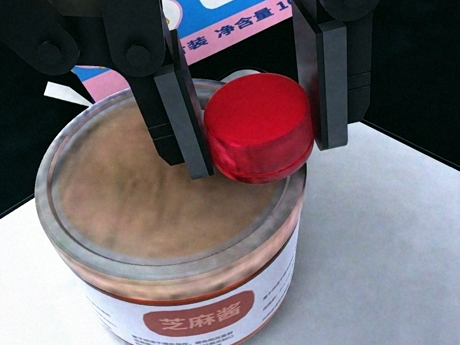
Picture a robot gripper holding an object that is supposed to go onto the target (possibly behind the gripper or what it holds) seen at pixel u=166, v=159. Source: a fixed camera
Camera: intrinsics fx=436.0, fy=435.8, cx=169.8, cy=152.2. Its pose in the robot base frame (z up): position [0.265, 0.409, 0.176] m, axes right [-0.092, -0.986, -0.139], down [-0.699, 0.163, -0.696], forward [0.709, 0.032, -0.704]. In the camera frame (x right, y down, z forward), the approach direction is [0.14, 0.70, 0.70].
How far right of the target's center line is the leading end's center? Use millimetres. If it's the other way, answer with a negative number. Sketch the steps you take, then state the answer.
Leading end at (261, 143), target at (166, 159)
Gap along the axis ≈ 6.6 mm
Pushed straight on, it lands at (260, 158)
Its miss has a component of 94.0 px right
Scale that way ≈ 3.21 px/mm
Offset = 94.0 / 3.21 = 29.3 mm
Answer: +29.3
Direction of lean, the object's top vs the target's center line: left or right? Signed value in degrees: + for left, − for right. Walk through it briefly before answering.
Leading end at (261, 143)
10 mm back along its center line: (256, 119)
If it were straight, that would be at (261, 117)
The difference has a component of 5.2 px left
At about 3.63 px/mm, that's 5.2 / 3.63 = 1.4 mm
Its top leans asin(1.4 / 10) = 8° that way, so its leading end points right
Answer: +8
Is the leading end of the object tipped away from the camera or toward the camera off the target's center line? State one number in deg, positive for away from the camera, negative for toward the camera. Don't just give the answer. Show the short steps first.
If it were straight, the object would be seen about 45° from end-on
It's seen about 44° from end-on
Its top leans 45 - 44 = 1° toward the camera, so its leading end points away from the camera
Answer: +1
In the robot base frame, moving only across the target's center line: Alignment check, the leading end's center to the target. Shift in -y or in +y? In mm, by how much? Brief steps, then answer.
Move right ≈ -29.2 mm, along [-0.09, -1.00, 0.00]
Move away from the camera ≈ 3.7 mm, along [1.00, -0.09, 0.00]
y: -29.2 × -1.0 + 3.7 × -0.09 = 28.9 mm
Answer: +y, 28.9 mm
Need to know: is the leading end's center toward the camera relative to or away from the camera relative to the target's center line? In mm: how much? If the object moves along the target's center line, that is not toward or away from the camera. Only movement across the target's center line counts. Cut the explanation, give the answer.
Toward, 3.7 mm
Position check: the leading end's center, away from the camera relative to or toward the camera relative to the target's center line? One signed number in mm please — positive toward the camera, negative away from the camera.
+3.7
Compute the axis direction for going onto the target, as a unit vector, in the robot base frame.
[0.00, 0.00, -1.00]
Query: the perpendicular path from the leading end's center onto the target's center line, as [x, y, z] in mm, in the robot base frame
[6.3, 28.8, 0.0]
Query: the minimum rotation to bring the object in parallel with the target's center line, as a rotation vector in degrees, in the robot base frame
[8, 0, 0]
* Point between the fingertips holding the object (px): (258, 126)
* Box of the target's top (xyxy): [35, 78, 306, 283]
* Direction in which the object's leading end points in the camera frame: [0.28, 0.67, 0.69]
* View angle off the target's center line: 44°
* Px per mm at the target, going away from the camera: 2.3
